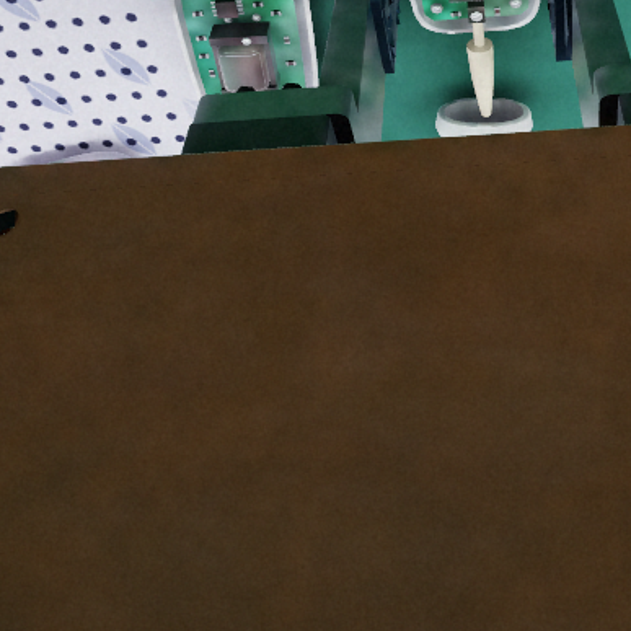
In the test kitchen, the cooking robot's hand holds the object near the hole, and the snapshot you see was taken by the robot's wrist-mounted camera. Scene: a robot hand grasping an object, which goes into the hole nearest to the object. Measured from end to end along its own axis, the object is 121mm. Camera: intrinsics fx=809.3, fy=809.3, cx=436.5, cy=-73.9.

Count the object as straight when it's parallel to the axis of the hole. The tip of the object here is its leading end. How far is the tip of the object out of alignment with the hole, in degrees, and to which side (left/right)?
5 degrees, right
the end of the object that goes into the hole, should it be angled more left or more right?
left
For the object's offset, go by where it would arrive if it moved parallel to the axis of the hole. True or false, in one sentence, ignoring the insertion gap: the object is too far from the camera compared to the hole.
False, it is not too far from the camera.
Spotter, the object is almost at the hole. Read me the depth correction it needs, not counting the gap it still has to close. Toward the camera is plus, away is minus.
-1.6 mm
